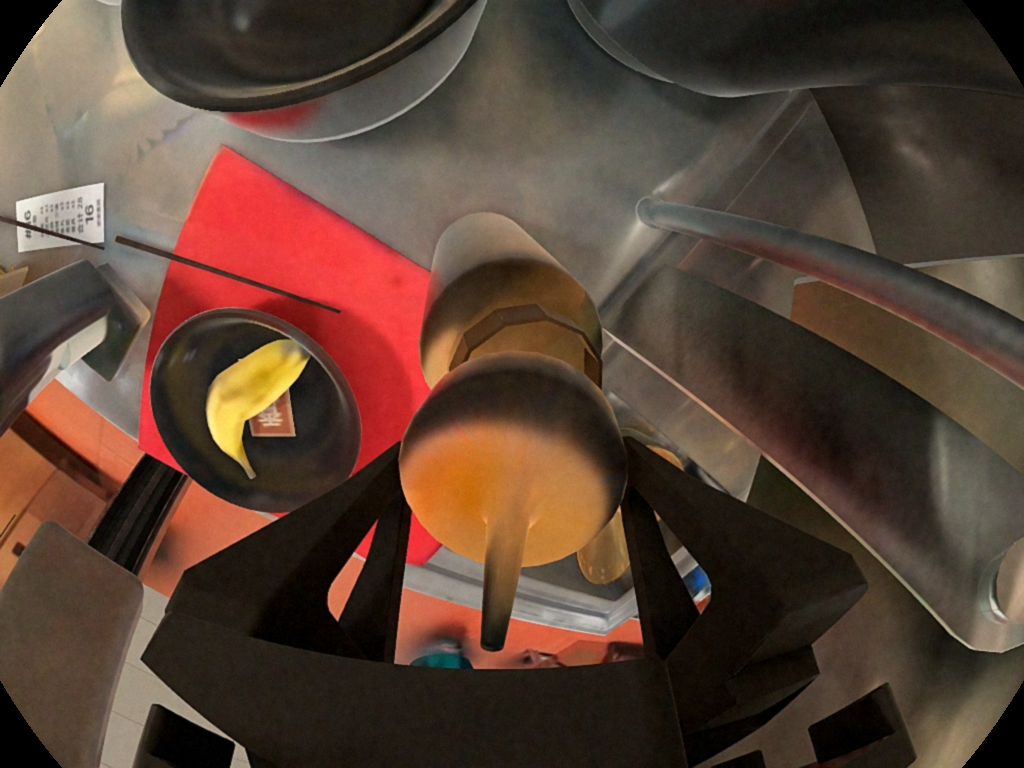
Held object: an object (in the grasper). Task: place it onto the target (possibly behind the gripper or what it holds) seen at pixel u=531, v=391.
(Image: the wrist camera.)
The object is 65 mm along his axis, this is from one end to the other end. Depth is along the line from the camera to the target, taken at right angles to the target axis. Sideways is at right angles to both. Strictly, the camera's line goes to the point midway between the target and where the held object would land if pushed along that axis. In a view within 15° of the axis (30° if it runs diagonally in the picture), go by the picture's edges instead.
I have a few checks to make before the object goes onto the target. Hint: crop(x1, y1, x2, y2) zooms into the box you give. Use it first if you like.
crop(340, 180, 820, 660)
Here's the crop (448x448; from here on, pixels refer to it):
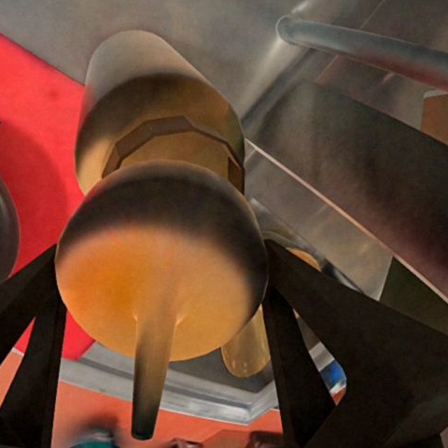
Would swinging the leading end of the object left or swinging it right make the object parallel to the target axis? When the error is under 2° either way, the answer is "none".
left
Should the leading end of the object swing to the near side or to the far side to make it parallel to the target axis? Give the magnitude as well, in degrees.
near side, 13°
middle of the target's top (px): (178, 197)
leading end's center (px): (165, 253)
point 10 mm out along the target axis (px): (185, 210)
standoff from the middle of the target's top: 27.6 mm
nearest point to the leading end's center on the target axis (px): (200, 239)
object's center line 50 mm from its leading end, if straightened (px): (214, 386)
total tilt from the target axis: 16°
